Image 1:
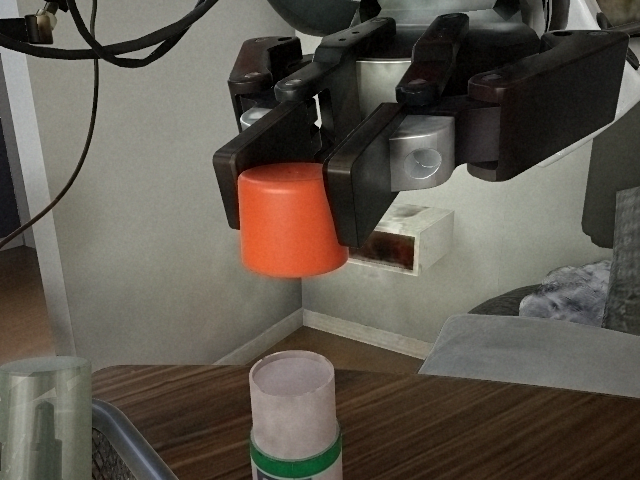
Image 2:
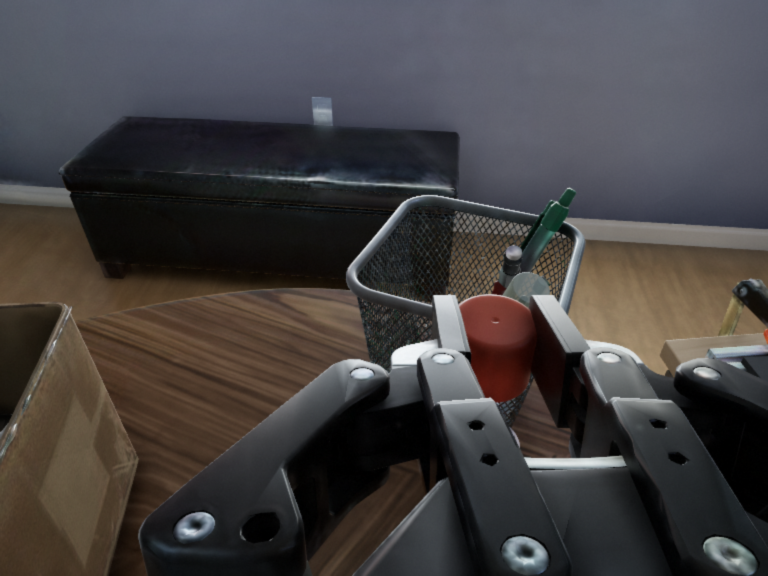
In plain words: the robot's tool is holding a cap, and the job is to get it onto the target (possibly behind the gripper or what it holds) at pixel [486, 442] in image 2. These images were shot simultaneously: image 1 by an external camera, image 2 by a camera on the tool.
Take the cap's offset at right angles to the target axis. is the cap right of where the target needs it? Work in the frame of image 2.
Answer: no
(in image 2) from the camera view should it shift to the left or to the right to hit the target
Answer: to the right
